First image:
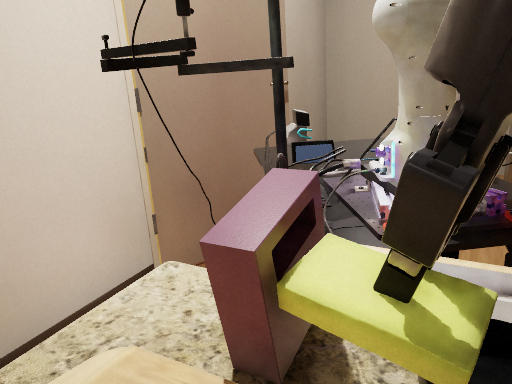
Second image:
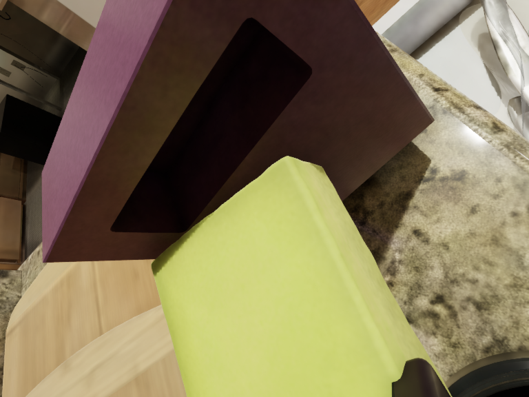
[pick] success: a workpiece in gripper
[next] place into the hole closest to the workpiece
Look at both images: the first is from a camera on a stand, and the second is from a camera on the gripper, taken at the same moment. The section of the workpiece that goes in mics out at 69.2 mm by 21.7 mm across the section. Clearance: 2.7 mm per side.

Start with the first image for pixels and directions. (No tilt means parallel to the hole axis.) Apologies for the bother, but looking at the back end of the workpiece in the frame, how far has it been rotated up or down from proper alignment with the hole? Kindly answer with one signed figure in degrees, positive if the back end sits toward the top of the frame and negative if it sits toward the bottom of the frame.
-11°
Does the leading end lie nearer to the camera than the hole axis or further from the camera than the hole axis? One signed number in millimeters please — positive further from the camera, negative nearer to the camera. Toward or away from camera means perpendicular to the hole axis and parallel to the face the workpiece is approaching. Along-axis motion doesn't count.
-1.4
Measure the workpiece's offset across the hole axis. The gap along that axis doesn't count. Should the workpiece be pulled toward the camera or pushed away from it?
pushed
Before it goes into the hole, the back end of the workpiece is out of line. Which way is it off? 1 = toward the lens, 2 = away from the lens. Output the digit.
1
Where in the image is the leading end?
(302, 267)
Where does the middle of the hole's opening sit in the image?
(296, 236)
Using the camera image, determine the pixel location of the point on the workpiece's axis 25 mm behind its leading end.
(334, 280)
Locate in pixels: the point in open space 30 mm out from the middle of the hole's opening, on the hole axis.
(336, 242)
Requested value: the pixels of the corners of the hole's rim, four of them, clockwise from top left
(313, 195), (316, 224), (277, 284), (271, 251)
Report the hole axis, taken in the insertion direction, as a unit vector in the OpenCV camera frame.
[-0.87, -0.09, 0.48]
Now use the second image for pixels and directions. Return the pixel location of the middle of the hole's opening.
(203, 158)
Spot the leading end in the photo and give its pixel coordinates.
(226, 216)
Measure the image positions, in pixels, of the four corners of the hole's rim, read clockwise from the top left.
(244, 9), (316, 71), (183, 234), (108, 231)
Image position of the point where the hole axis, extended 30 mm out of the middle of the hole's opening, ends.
(241, 243)
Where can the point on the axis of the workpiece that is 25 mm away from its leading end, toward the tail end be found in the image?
(253, 287)
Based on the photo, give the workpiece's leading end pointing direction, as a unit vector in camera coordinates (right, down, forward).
[-0.38, -0.85, 0.35]
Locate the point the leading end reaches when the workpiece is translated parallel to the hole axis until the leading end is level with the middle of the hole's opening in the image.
(217, 196)
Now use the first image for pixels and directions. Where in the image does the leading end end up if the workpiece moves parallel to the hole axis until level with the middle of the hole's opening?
(291, 264)
